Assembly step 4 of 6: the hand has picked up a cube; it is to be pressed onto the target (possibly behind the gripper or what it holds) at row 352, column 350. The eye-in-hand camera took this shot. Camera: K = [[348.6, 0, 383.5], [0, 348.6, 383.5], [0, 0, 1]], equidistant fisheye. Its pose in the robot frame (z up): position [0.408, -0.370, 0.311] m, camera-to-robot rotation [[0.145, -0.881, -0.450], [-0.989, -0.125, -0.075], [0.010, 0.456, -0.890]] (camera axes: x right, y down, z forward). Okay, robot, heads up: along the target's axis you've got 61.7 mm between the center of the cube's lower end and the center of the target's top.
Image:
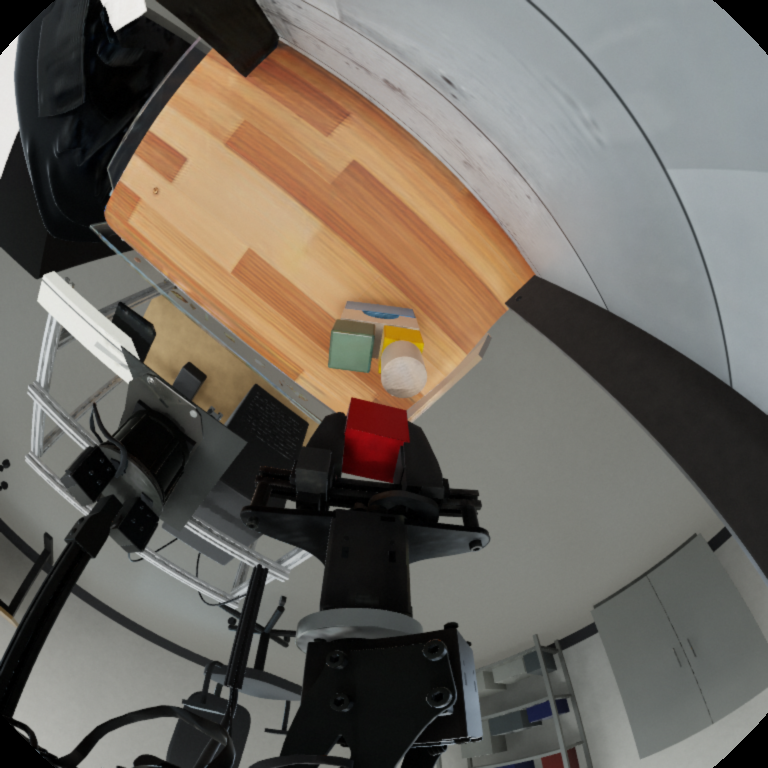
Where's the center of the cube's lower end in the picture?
(372,424)
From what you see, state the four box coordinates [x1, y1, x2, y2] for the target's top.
[327, 330, 375, 374]
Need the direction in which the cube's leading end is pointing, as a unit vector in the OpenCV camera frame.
[0.00, -0.46, 0.89]
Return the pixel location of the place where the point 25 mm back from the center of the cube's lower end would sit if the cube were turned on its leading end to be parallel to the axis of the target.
(371,452)
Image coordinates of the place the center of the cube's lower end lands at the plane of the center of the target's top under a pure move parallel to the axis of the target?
(374,376)
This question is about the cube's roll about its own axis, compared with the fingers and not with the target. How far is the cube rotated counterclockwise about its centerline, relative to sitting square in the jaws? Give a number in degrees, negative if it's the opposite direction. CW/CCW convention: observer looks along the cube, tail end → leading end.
-7
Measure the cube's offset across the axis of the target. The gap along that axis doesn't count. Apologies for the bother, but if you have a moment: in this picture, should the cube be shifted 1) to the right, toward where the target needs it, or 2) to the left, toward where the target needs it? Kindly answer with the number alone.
2
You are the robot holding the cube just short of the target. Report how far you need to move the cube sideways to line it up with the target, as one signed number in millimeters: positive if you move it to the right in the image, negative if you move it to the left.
-18.3 mm
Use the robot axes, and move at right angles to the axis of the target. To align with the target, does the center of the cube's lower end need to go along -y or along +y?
+y
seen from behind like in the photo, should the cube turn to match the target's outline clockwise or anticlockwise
anticlockwise
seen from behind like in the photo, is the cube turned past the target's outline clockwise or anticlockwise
clockwise
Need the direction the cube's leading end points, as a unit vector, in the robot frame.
[0.00, -0.01, -1.00]
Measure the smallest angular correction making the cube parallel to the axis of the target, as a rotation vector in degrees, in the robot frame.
[1, 0, 0]
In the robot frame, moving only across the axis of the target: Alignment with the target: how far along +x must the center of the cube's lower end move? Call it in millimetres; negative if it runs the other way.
15.7
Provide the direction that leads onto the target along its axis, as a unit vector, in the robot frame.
[0.00, 0.00, -1.00]
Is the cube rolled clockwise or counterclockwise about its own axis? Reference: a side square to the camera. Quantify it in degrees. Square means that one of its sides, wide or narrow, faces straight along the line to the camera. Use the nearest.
clockwise, 12°
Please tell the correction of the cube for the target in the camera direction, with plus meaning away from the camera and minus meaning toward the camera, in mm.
-16.0 mm
